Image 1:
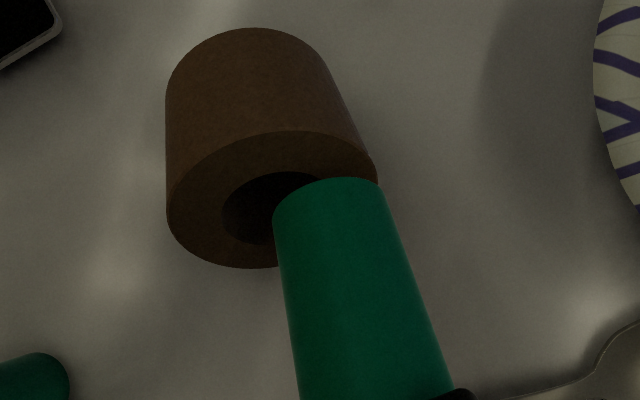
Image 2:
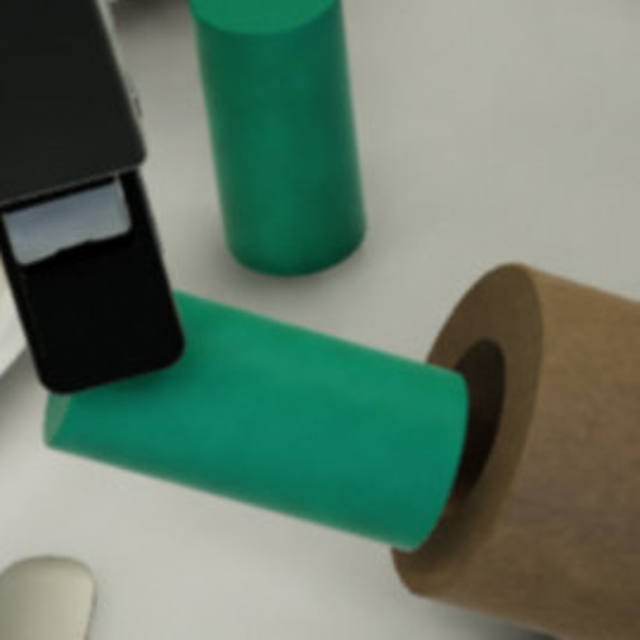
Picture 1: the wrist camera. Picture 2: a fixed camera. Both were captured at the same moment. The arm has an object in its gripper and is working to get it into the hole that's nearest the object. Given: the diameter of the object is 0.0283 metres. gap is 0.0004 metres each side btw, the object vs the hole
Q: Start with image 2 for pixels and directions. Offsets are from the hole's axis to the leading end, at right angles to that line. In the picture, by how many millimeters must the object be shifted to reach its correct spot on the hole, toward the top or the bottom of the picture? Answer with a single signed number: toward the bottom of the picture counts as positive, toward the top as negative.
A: -6.4 mm
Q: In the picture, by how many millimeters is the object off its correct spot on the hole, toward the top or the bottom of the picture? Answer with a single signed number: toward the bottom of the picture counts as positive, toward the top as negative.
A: +6.4 mm
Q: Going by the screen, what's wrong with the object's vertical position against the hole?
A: It's low
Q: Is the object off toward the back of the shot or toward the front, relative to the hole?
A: Toward the front
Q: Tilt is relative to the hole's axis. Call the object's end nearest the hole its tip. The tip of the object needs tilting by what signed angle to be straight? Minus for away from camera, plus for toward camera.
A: -5°
